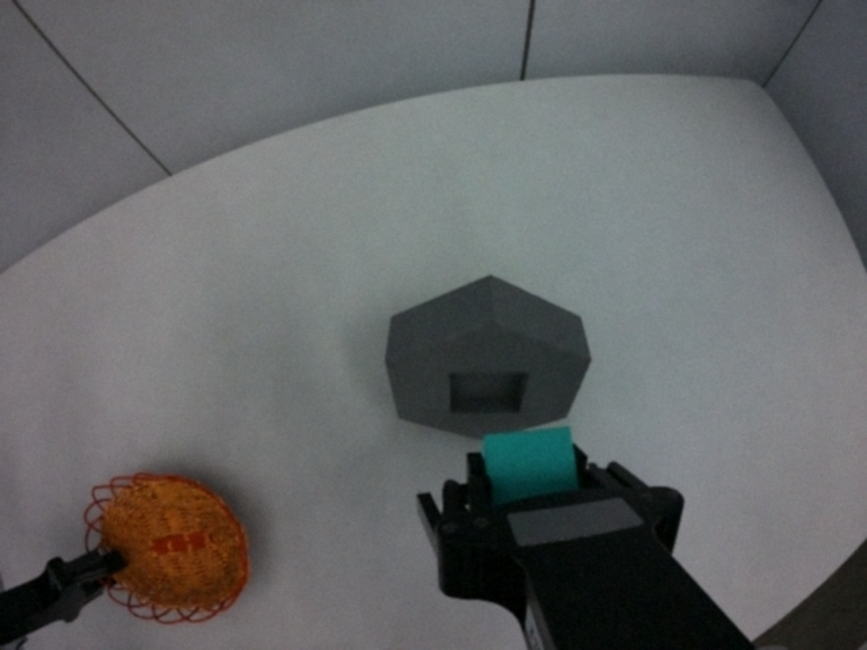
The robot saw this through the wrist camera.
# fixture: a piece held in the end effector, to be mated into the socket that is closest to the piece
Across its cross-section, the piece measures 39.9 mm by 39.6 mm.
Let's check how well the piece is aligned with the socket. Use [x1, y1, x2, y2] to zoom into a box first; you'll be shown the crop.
[400, 340, 650, 590]
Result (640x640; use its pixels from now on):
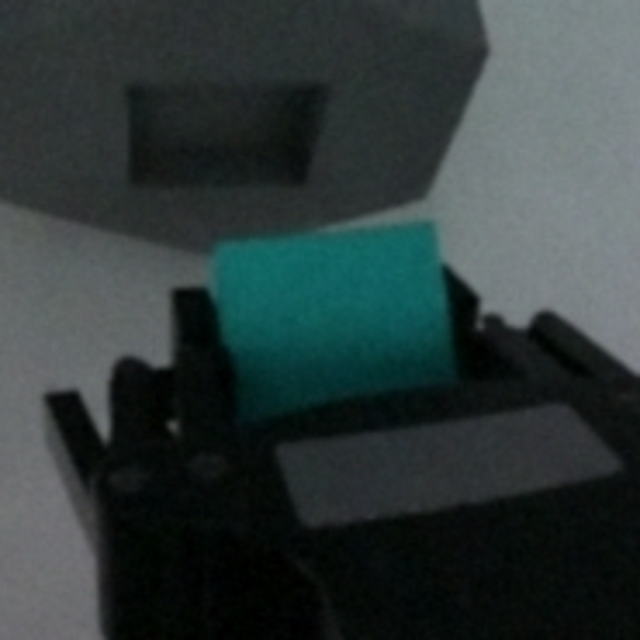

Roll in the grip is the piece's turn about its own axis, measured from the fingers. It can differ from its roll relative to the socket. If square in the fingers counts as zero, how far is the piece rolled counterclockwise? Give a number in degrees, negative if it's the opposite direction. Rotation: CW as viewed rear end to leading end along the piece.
5

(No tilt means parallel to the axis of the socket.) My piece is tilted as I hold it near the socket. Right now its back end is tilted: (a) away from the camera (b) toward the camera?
a

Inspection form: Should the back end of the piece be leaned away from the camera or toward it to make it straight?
The back end should be leaned 13° toward the camera.

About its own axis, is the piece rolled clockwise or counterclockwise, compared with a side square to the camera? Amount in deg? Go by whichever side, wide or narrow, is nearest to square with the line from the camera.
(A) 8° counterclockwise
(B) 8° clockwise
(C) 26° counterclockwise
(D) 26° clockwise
B

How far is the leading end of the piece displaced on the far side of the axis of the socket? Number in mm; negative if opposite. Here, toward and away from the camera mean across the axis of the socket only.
-4.6

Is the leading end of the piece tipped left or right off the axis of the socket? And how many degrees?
left, 2°
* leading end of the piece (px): (313, 255)
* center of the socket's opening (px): (222, 139)
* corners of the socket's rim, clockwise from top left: (123, 84), (331, 83), (305, 185), (126, 186)
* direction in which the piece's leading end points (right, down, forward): [-0.04, -0.88, 0.48]
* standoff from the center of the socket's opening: 30.9 mm
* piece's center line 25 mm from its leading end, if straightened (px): (321, 376)
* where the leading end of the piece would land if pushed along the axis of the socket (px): (302, 121)
